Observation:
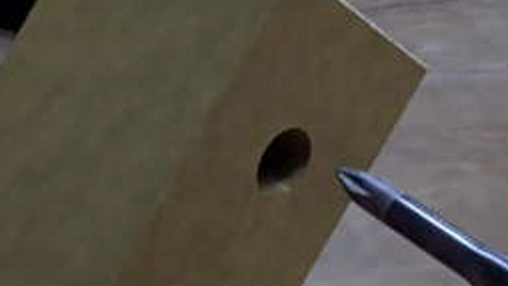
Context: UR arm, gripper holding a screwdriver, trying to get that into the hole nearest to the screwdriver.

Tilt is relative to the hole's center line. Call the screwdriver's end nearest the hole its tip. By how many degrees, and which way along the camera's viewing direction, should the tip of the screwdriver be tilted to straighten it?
2° away from the camera
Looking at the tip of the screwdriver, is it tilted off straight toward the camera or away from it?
Toward
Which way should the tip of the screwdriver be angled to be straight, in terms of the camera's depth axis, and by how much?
Away from the camera, 2°
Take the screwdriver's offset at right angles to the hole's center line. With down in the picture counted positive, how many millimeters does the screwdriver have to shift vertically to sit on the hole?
2.7 mm
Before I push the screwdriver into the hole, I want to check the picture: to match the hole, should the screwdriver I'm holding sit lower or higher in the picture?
lower
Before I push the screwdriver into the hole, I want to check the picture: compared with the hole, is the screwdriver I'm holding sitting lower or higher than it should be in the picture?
higher
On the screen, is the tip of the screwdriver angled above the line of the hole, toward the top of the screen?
Yes
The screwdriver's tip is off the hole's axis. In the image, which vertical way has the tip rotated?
Up
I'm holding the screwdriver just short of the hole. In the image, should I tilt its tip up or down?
Down
